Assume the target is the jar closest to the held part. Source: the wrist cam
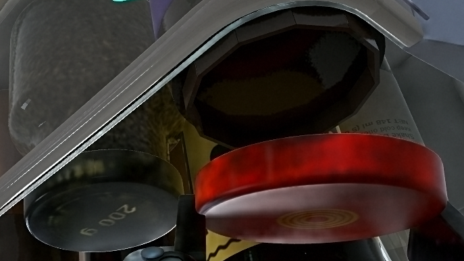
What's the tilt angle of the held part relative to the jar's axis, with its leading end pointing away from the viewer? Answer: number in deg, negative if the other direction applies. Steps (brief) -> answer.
If it were straight, the held part would be seen about 64° from end-on
It's seen about 72° from end-on
Its rear end leans 72 - 64 = 8° away from the viewer, so its leading end points toward the viewer
=> -8

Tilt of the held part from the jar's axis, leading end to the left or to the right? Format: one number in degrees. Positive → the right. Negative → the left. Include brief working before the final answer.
Leading end at (313, 179)
10 mm back along its center line: (316, 215)
If it were straight, that would be at (324, 212)
The difference has a component of 8.0 px to the left
At about 3.9 px/mm, that's 8.0 / 3.9 = 2.1 mm
Its rear end leans asin(2.1 / 10) = 12° that way, so its leading end points to the right
=> 12
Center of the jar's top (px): (284, 97)
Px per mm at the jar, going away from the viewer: 2.0
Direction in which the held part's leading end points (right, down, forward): [0.00, -0.94, 0.35]
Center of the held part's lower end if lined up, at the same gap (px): (308, 178)
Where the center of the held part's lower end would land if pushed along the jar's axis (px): (289, 99)
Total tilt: 14 degrees
